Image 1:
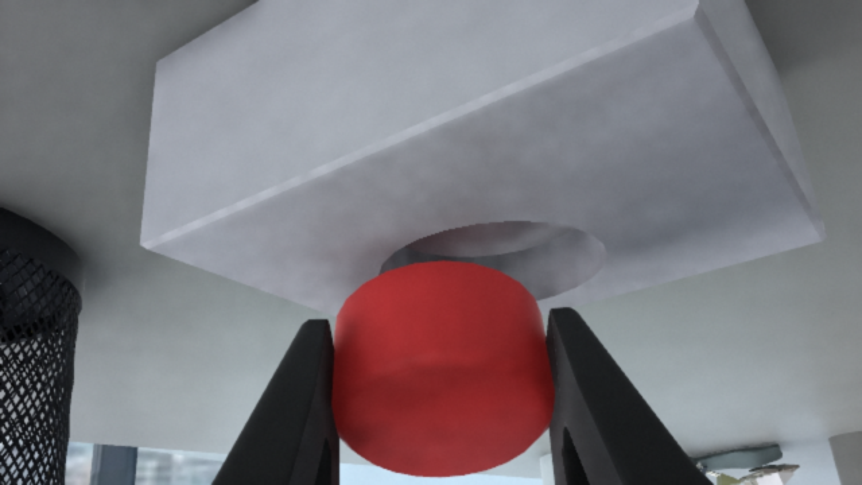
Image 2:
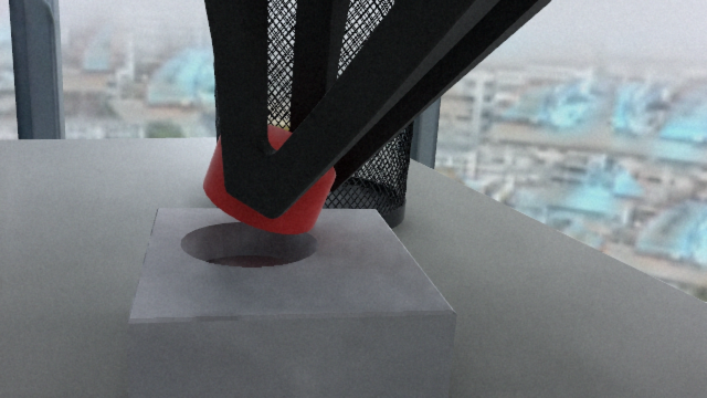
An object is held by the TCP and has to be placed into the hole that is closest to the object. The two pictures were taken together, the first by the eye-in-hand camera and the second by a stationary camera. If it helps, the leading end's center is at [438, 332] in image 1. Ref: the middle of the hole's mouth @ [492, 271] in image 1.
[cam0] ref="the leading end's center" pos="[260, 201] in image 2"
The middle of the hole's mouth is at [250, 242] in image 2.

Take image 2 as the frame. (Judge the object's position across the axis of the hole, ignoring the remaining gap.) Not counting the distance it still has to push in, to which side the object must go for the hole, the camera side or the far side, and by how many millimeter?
To the camera side, 9 mm.

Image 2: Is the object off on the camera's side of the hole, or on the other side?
the other side

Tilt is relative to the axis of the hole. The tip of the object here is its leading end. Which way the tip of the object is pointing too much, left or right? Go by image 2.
It points too much to the left.

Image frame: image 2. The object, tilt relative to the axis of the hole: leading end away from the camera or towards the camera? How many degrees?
away, 10 deg

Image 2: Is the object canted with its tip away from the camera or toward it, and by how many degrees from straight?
Tip away from the camera, 10°
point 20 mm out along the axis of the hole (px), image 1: [506, 405]
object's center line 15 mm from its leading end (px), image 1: [444, 421]
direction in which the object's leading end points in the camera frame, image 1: [-0.04, -0.71, 0.71]
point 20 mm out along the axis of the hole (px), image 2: [252, 163]
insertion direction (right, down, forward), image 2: [-0.06, 0.96, 0.26]
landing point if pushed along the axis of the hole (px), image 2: [259, 231]
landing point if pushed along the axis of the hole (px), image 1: [434, 280]
